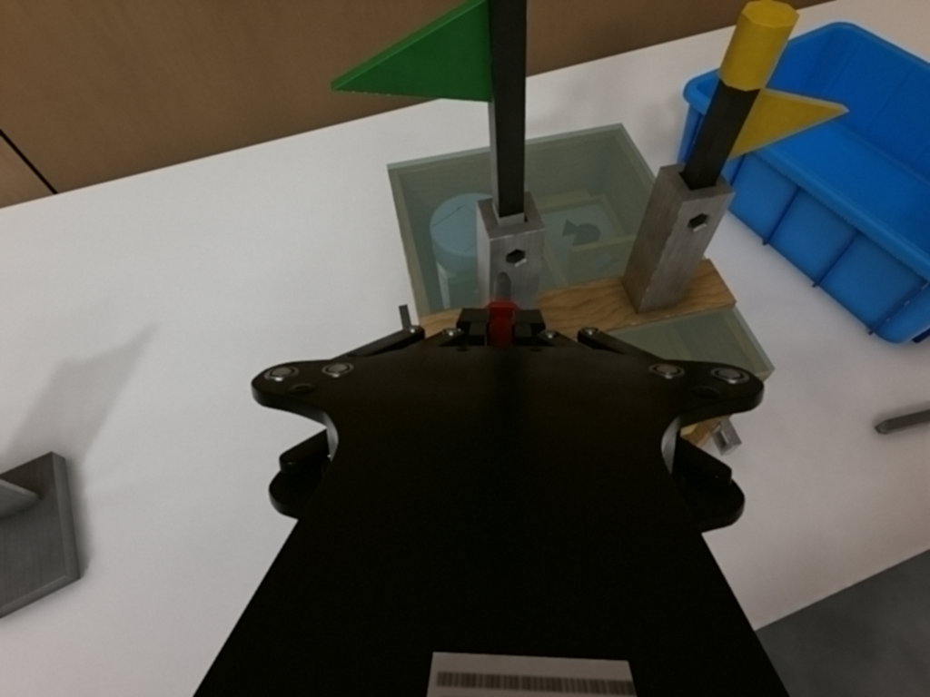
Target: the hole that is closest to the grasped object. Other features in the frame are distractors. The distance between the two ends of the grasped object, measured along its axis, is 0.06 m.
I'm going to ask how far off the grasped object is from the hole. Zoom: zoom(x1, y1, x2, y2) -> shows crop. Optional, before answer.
zoom(450, 210, 580, 340)
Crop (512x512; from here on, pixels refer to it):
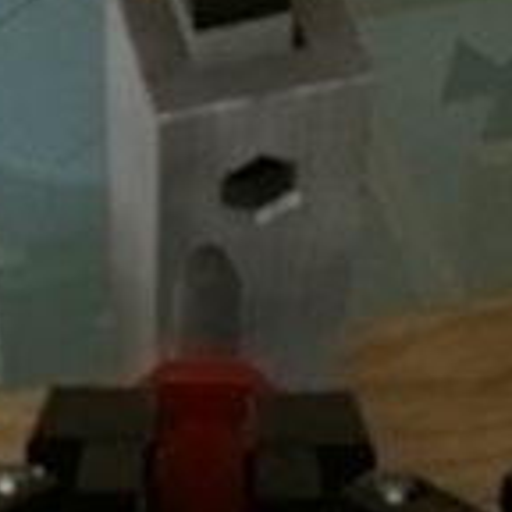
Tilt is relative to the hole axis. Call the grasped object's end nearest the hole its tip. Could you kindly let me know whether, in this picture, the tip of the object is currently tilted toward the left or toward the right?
The tip is tilted toward the right.
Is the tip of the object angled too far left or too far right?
Too far right
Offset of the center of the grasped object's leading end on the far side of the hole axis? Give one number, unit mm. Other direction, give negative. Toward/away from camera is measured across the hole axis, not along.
2.0
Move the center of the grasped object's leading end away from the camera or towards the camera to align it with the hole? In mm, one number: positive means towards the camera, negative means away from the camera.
2.0
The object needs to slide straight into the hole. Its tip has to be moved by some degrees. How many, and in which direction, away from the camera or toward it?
21.0 degrees, toward the camera.
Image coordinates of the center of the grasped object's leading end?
(209, 257)
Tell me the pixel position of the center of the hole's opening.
(261, 189)
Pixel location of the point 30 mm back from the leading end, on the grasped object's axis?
(203, 459)
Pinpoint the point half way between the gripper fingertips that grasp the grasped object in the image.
(202, 466)
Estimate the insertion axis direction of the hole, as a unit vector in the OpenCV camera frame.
[-0.22, -0.82, 0.52]
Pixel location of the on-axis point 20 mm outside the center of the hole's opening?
(322, 358)
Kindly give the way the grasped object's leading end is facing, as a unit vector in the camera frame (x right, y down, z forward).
[0.07, -0.65, 0.75]
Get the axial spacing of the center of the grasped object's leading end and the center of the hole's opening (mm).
3.8 mm
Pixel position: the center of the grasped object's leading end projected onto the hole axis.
(272, 219)
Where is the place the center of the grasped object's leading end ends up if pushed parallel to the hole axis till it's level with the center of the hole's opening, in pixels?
(199, 226)
